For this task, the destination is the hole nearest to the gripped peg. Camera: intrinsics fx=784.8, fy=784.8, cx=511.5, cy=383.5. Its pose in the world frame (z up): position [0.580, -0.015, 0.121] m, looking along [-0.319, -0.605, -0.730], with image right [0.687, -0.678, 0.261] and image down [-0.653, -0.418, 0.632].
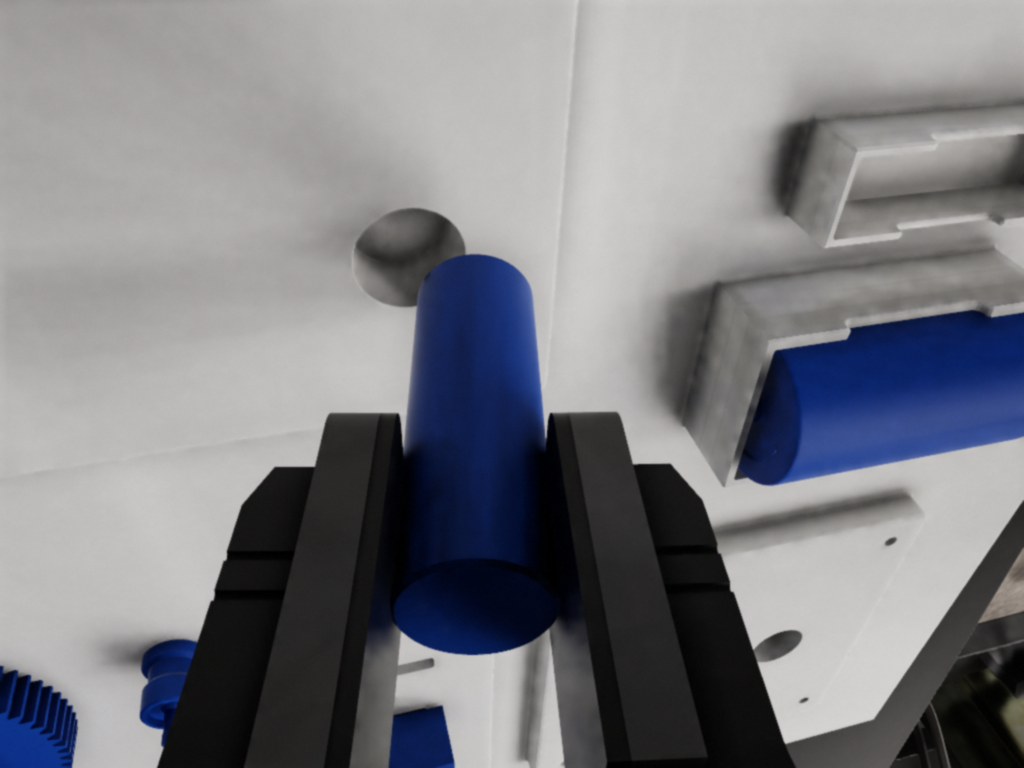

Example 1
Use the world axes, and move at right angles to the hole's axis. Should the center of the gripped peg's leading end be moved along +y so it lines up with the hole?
Yes
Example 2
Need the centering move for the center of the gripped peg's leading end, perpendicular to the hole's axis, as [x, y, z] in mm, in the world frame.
[-5.0, 4.9, 0.0]
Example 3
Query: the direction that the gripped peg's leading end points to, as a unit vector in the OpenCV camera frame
[-0.03, -0.67, 0.74]
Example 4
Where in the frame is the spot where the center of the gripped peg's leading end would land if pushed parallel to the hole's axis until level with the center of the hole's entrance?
[455, 253]
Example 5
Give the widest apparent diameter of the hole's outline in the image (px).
113 px
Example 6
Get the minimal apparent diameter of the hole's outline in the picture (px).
96 px
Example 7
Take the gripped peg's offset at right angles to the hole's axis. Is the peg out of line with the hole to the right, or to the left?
right
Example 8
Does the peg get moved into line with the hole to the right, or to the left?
left
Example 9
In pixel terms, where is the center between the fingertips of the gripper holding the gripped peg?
[475, 523]
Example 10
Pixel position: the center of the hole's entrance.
[409, 260]
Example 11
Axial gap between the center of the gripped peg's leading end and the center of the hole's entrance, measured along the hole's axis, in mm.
13 mm
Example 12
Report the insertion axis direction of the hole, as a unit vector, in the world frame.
[0.00, 0.00, -1.00]
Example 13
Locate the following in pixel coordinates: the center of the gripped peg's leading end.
[475, 301]
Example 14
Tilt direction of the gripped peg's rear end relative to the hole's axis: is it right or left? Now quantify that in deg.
Left, 13.2°
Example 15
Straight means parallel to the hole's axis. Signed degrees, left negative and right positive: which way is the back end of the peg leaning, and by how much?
-13.2°
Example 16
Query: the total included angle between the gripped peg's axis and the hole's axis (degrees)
13.3°
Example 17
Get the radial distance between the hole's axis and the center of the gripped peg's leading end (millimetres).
7 mm
